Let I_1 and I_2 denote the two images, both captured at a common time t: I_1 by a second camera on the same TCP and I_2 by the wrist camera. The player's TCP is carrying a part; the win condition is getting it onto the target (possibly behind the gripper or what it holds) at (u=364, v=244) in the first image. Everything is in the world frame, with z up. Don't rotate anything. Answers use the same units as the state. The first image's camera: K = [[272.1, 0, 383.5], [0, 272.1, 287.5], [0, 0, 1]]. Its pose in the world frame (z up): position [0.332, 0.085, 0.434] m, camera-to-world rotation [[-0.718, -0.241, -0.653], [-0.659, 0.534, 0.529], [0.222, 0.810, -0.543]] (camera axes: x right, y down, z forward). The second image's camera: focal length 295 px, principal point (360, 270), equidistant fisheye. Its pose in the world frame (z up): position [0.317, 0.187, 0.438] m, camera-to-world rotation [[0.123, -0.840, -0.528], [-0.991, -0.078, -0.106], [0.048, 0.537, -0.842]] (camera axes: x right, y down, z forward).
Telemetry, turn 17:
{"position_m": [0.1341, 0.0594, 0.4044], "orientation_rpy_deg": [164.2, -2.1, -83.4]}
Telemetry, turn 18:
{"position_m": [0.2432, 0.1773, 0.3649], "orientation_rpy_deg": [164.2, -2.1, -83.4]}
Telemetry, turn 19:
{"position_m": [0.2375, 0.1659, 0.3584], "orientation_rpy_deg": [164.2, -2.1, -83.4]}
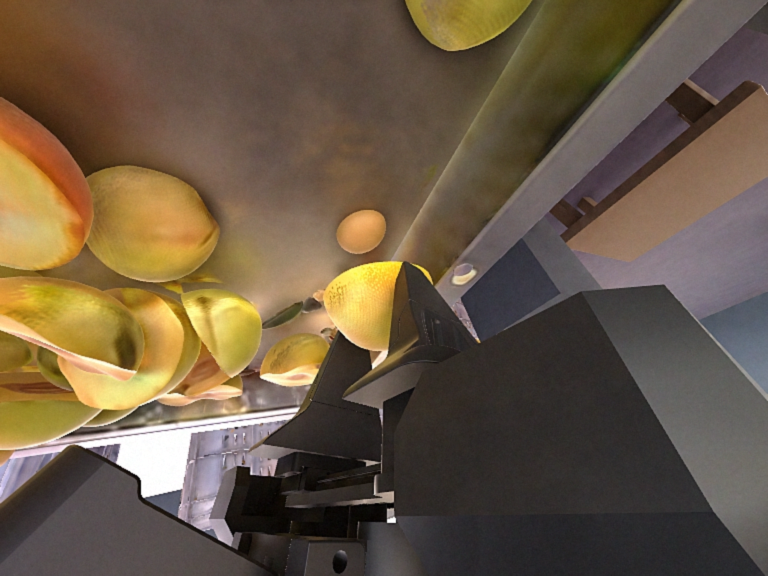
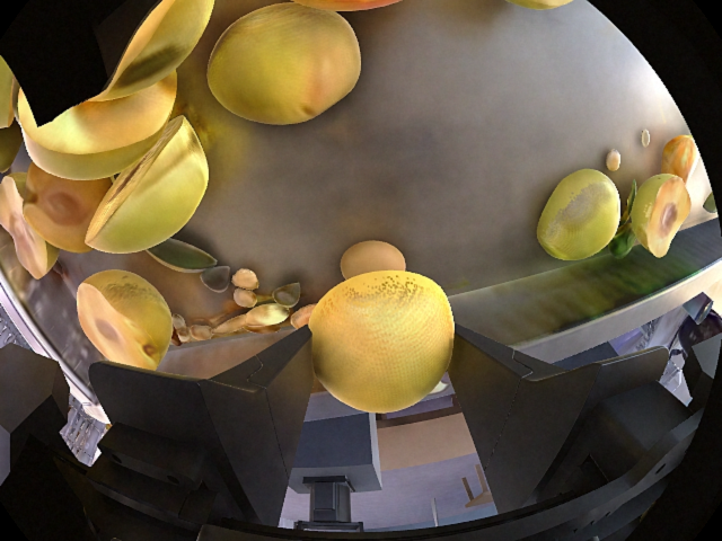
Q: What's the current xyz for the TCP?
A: [0.2375, 0.1659, 0.3584]
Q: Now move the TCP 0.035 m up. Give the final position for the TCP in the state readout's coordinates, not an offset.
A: [0.2375, 0.1659, 0.3934]
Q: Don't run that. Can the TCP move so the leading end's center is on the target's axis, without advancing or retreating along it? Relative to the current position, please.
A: [0.0024, 0.0005, 0.0000]
